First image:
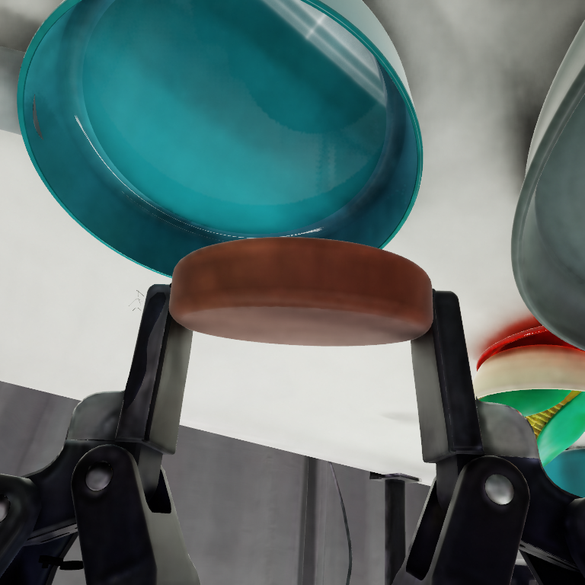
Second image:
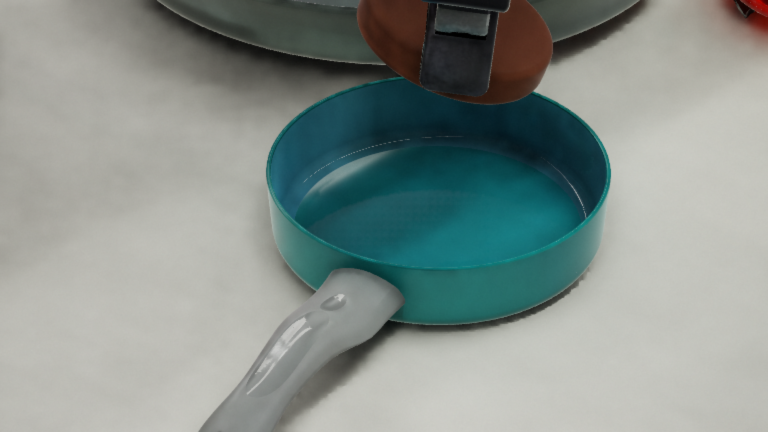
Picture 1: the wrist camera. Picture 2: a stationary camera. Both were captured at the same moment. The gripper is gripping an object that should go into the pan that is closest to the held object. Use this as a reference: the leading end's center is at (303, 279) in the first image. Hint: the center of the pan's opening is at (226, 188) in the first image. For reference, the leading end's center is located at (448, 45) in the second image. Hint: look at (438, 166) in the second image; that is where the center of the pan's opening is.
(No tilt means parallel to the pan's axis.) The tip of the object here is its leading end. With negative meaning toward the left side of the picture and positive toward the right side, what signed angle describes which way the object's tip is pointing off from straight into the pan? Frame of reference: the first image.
-3°

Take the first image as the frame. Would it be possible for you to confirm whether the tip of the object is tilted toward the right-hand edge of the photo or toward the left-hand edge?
It is tilted toward the left-hand edge.

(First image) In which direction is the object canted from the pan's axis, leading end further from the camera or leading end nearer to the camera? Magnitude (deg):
Nearer, 19°

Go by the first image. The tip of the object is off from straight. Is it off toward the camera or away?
toward
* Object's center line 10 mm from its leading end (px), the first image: (302, 317)
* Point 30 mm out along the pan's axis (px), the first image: (210, 269)
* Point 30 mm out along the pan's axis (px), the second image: (439, 89)
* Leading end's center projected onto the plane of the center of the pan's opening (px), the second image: (447, 125)
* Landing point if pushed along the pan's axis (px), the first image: (308, 192)

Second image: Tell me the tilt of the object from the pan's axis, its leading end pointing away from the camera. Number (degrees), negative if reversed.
1
